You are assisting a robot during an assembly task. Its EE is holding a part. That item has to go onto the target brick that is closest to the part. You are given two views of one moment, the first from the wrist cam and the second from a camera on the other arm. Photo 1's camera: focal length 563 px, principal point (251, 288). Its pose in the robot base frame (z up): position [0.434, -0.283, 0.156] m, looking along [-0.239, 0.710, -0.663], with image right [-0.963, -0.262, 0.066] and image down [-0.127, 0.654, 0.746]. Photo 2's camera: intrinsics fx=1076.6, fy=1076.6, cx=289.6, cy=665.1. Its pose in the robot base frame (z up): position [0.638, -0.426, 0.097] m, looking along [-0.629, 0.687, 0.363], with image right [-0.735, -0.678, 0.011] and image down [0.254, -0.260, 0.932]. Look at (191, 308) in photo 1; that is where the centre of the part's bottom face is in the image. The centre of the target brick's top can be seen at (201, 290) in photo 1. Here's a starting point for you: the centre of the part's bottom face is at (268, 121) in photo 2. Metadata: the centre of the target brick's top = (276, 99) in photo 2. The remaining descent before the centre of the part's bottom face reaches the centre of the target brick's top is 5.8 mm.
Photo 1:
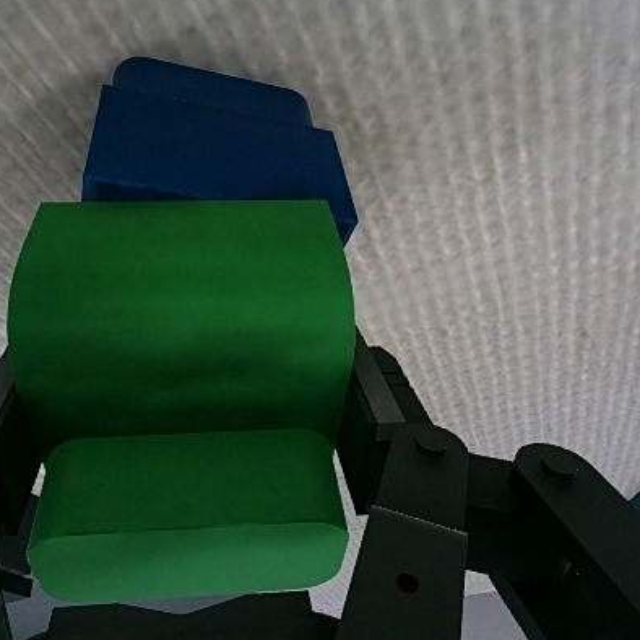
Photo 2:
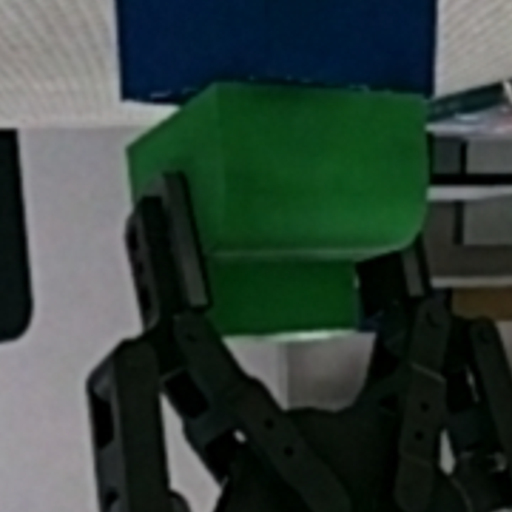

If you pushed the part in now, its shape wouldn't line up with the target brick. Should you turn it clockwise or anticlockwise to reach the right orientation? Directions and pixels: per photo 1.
Turn it clockwise.

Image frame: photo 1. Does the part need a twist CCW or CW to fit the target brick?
It needs a 13° twist CW.

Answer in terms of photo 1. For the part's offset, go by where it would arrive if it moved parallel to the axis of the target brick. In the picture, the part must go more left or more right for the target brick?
More right

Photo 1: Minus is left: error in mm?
-3 mm

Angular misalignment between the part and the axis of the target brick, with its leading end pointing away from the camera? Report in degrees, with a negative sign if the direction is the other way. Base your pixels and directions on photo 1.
9
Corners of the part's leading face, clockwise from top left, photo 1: (39, 202), (327, 199), (303, 386), (85, 394)
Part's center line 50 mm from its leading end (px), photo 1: (189, 486)
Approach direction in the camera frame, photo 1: [-0.07, -0.75, 0.66]
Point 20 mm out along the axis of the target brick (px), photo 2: (277, 177)
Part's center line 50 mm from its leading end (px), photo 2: (285, 307)
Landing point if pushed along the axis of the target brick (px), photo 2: (268, 98)
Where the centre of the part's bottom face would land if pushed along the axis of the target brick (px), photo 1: (191, 291)
